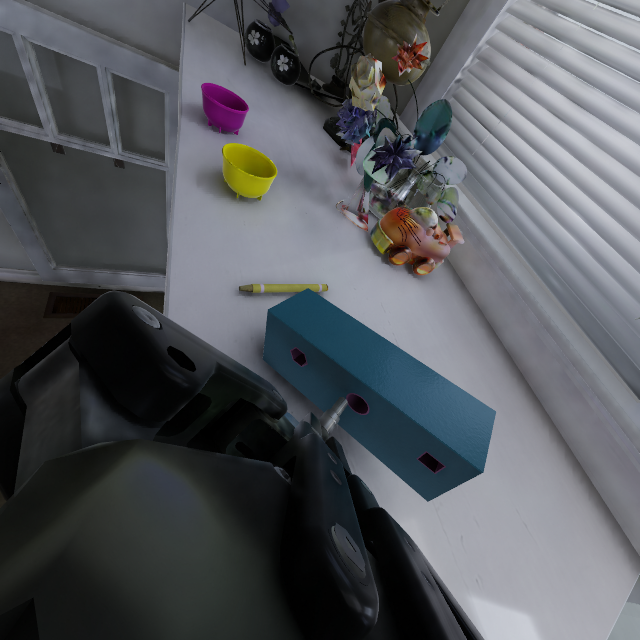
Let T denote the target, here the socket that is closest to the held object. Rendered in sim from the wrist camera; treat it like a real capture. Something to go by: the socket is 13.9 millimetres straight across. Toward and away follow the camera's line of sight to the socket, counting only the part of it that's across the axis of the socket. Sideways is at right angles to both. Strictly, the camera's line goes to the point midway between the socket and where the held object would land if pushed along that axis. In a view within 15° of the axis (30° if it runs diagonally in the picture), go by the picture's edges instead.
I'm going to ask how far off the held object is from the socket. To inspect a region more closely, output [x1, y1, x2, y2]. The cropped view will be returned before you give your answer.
[290, 350, 390, 450]
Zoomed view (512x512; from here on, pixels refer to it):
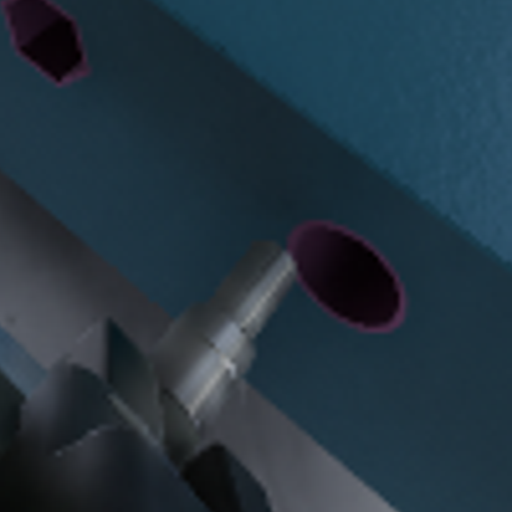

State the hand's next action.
Tilt the held object's back end 3° left and 4° closer to the camera, pivoting on its leading end. Move the held object 7.0 mm right and 2.1 mm farther from the camera. Then slide it straight in.

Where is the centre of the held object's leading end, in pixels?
(276, 258)

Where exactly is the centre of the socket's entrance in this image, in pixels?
(345, 277)

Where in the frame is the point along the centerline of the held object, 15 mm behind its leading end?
(200, 360)

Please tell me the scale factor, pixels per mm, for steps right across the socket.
9.2

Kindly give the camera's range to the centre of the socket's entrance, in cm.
15.8 cm

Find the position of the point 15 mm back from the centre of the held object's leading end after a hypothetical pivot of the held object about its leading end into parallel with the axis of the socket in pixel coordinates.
(197, 351)

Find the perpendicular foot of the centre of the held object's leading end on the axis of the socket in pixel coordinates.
(318, 311)

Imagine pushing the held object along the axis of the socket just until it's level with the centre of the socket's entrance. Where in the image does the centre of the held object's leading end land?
(304, 225)

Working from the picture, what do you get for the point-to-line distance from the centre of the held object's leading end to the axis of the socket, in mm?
7.3 mm
